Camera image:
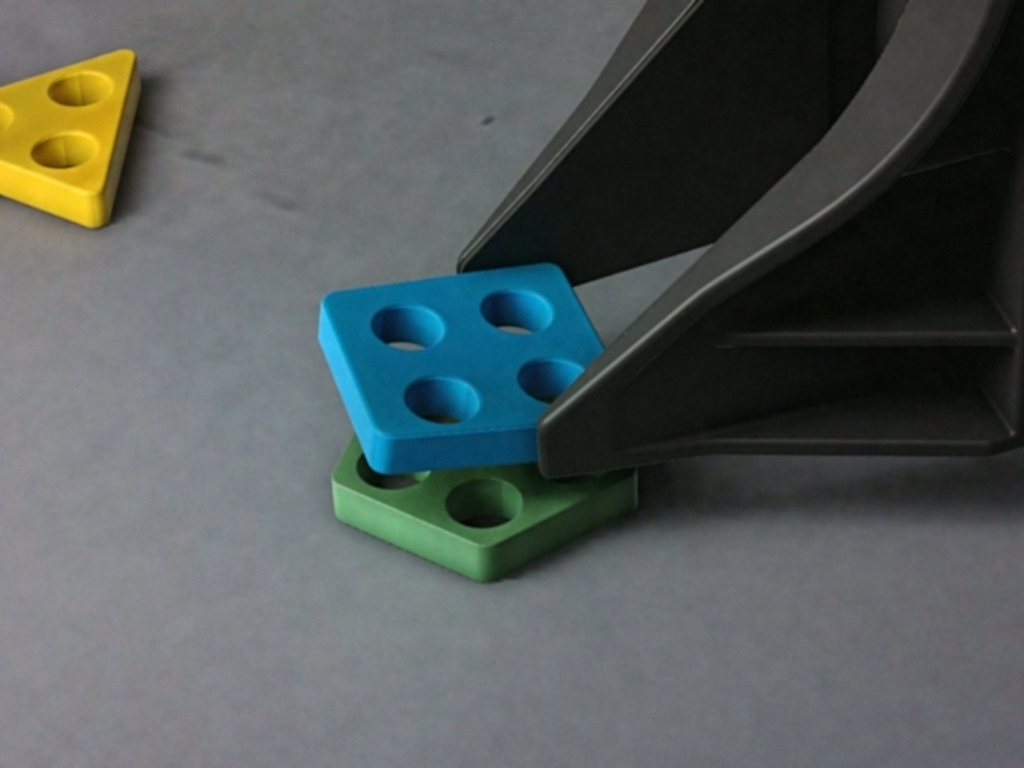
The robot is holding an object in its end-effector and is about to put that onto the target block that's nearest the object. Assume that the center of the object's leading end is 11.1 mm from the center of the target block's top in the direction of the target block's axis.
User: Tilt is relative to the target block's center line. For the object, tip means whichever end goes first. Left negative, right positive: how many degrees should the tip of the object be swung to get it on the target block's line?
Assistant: 8°
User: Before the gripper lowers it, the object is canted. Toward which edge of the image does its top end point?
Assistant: Right
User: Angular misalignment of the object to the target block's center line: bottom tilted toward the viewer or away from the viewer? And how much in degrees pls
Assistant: 1° away
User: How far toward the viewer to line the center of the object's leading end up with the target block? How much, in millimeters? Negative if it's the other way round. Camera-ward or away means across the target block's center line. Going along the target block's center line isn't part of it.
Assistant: +1.2
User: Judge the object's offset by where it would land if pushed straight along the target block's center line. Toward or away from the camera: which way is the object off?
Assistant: Away from the camera
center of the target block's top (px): [484, 444]
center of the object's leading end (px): [469, 390]
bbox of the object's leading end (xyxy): [309, 298, 635, 489]
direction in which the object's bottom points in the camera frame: [-0.11, 0.77, 0.63]
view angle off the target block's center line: 50°
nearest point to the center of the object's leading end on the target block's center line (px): [481, 393]
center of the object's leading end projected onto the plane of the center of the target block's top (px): [472, 440]
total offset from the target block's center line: 2.3 mm
